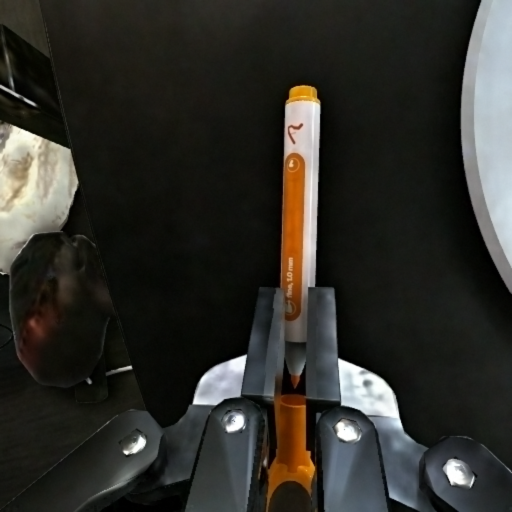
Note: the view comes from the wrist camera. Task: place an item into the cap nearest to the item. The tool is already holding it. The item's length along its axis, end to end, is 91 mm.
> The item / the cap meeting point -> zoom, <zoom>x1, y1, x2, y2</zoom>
<zoom>220, 290, 360, 430</zoom>
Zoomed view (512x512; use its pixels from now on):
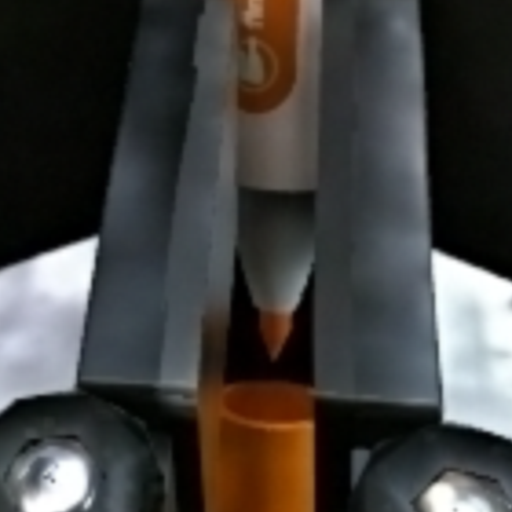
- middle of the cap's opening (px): (272, 402)
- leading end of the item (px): (273, 363)
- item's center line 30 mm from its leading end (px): (283, 10)
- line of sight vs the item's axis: 69°
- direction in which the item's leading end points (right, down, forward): [-0.02, 1.00, 0.04]
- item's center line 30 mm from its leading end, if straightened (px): (281, 9)
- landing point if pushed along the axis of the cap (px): (273, 392)
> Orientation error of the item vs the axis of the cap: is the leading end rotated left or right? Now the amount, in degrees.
0°
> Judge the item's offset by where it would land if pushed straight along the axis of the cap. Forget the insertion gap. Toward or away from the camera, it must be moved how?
Toward the camera
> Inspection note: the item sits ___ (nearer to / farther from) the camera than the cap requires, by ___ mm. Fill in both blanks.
Farther from, 2.3 mm
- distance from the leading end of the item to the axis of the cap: 2.3 mm
